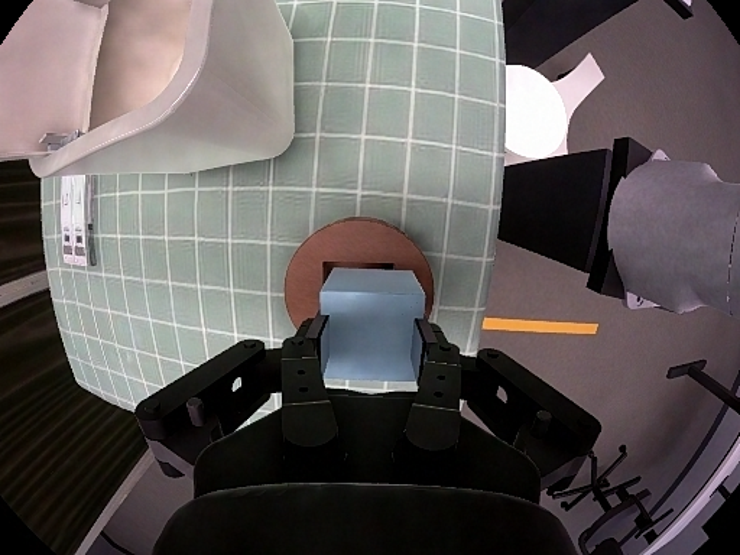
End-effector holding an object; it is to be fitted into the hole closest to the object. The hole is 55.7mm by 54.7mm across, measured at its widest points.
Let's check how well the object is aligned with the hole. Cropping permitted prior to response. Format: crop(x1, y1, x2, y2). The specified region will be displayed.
crop(290, 210, 460, 380)
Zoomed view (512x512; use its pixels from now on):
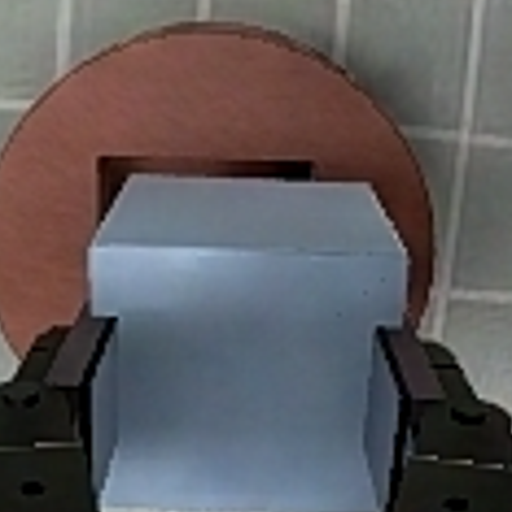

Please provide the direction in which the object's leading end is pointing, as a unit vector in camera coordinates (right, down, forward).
[0.01, -0.25, 0.97]

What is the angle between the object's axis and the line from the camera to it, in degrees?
20

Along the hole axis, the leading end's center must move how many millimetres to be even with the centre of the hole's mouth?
Hard to tell at this size: probably 25 to 49 mm. A closer look would settle it.

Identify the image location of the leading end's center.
(245, 289)

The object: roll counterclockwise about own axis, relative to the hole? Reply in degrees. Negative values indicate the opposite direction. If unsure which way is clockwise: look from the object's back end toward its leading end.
0

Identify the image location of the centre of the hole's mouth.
(205, 261)

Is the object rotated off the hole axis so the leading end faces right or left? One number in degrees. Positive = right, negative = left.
0

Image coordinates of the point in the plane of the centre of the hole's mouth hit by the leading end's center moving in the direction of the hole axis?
(245, 242)

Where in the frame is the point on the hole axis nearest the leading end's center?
(199, 310)

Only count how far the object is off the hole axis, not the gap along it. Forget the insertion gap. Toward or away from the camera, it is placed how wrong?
Too much toward the camera
